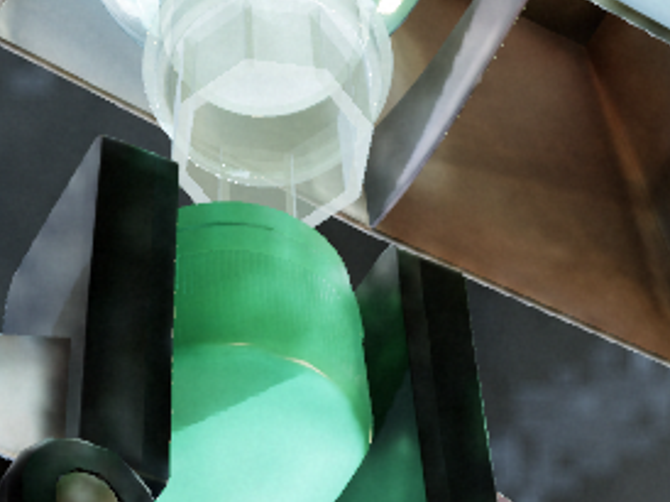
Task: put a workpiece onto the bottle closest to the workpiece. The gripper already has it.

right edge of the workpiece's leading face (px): (351, 299)
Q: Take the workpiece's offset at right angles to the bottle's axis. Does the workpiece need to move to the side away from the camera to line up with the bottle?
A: No
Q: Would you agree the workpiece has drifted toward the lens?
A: No
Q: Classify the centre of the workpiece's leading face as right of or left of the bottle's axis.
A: left
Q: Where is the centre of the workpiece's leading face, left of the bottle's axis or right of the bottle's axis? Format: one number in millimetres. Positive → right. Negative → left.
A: -5.1
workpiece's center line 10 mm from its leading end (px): (226, 376)
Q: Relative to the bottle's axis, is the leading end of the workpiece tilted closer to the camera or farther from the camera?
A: closer
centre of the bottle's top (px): (271, 151)
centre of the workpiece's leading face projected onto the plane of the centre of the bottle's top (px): (221, 233)
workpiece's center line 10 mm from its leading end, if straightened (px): (221, 363)
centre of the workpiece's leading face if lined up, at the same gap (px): (274, 219)
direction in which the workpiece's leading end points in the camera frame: [-0.02, -0.60, 0.80]
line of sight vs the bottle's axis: 27°
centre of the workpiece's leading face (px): (221, 304)
